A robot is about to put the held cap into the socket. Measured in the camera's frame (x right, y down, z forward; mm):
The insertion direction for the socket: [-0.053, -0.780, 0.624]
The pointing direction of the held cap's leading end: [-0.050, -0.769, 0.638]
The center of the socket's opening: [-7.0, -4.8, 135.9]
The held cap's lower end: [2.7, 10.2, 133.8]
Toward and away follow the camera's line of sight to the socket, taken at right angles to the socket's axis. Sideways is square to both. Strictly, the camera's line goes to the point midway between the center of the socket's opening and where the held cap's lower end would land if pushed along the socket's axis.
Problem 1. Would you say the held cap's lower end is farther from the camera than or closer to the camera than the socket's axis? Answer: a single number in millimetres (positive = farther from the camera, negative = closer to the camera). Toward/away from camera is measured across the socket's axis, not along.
7.9
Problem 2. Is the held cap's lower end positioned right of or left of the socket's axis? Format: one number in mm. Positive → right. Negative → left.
8.9
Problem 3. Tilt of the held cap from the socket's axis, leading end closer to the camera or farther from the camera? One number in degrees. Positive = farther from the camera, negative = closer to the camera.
1
